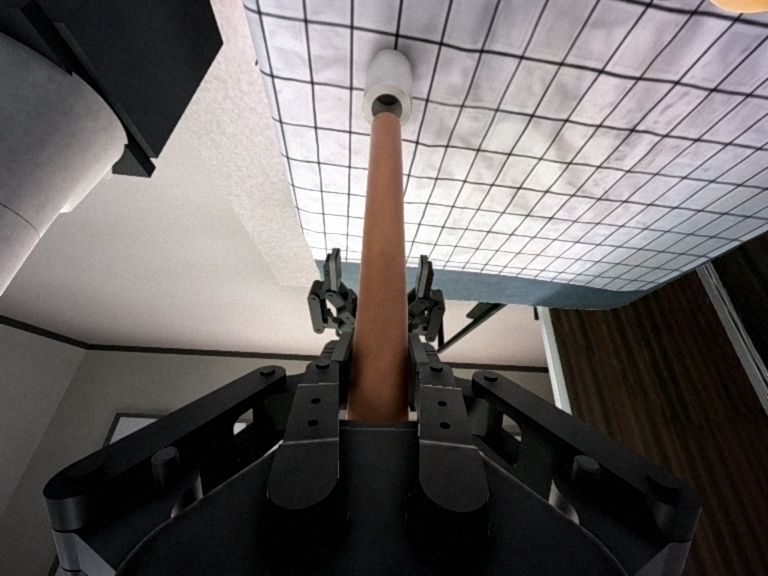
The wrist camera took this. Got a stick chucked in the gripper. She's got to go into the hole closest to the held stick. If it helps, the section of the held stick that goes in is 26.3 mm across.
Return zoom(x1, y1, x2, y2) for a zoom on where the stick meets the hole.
zoom(300, 60, 450, 210)
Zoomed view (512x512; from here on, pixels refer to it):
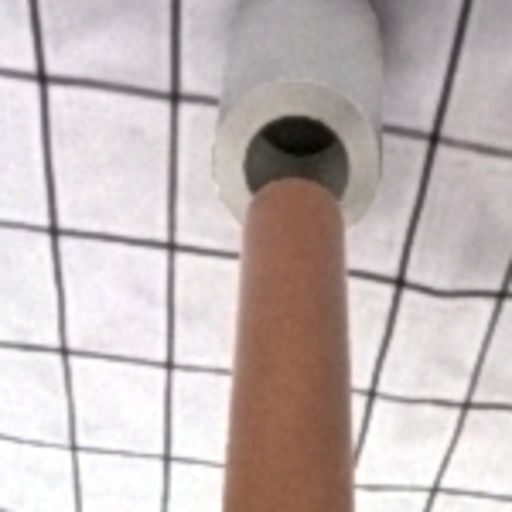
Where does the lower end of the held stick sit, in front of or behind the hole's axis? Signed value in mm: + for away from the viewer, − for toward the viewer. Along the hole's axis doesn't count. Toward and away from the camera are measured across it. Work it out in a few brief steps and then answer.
Leading end at (293, 228), hole at (296, 170)
Gap along the axis ≈ 17.1 mm
Pushed straight in, it lands at (296, 186)
Its miss has a component of 15.1 px away from the viewer
Scale that way ≈ 3.85 px/mm
Offset = 15.1 / 3.85 = 3.9 mm
Answer: 3.9
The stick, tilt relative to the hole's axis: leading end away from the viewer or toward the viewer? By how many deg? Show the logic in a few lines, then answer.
If it were straight, the stick would be seen about 34° from end-on
It's seen about 27° from end-on
Its back end leans 34 - 27 = 7° toward the viewer, so its leading end points away from the viewer
Answer: 7° away
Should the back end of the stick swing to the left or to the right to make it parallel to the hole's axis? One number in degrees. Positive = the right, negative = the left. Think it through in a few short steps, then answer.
Leading end at (293, 228)
50 mm back along its center line: (290, 345)
If it were straight, that would be at (285, 367)
The difference has a component of 3.6 px to the right
At about 4.43 px/mm, that's 3.6 / 4.43 = 0.8 mm
Its back end leans asin(0.8 / 50) = 1° that way, so its leading end points to the left
Answer: -1
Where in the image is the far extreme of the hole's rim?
(293, 221)
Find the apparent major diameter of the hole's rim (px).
108
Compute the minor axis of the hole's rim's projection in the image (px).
105
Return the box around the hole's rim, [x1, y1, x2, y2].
[243, 115, 349, 221]
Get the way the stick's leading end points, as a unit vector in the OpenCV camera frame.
[0.02, -0.83, 0.56]
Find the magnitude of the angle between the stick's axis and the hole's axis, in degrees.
7
